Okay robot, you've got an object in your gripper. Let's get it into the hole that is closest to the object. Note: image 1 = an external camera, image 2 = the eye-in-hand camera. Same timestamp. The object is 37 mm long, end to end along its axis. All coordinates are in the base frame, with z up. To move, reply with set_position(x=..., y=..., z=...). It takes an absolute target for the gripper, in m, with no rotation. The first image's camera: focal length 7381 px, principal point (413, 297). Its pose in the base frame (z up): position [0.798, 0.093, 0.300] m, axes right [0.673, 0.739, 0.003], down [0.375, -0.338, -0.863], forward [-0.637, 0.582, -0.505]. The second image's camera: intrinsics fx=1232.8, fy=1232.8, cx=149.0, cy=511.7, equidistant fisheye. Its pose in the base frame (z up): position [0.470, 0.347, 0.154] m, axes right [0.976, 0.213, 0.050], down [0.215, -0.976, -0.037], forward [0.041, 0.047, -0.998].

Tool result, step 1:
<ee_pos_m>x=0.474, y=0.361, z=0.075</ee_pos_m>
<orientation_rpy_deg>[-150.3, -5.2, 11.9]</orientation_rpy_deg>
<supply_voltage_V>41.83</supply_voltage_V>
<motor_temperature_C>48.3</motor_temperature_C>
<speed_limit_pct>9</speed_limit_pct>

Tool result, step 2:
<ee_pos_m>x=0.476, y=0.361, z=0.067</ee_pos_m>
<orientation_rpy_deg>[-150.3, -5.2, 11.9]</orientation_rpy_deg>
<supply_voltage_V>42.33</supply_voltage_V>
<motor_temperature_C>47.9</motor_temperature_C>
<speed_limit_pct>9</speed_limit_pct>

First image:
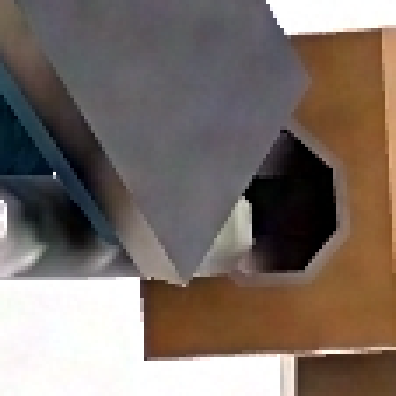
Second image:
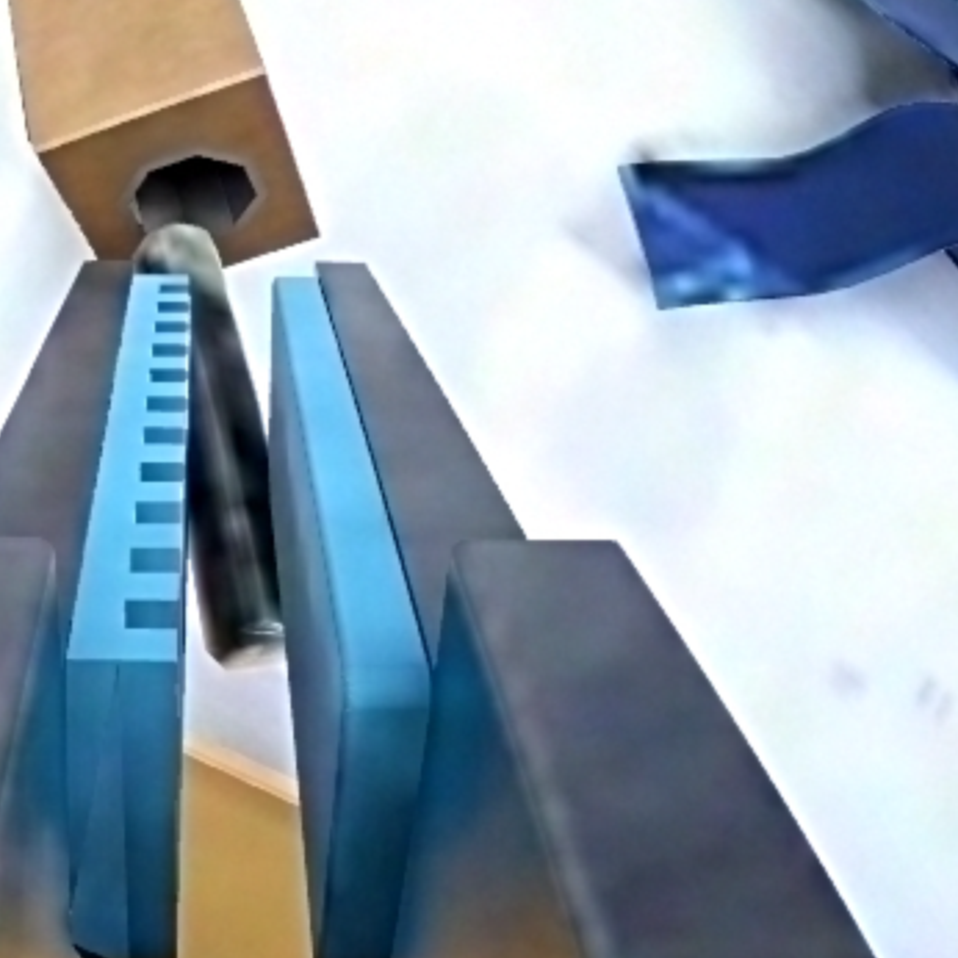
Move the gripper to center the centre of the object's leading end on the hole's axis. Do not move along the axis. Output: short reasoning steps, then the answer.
Now at x=0.476, y=0.361, z=0.067
Move by x=0.002, y=0.002, z=0.002
x: 0.476 + 0.002 = 0.478
y: 0.361 + 0.002 = 0.363
z: 0.067 + 0.002 = 0.069
=> set_position(x=0.478, y=0.363, z=0.069)

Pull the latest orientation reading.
[-150.3, -5.2, 11.9]
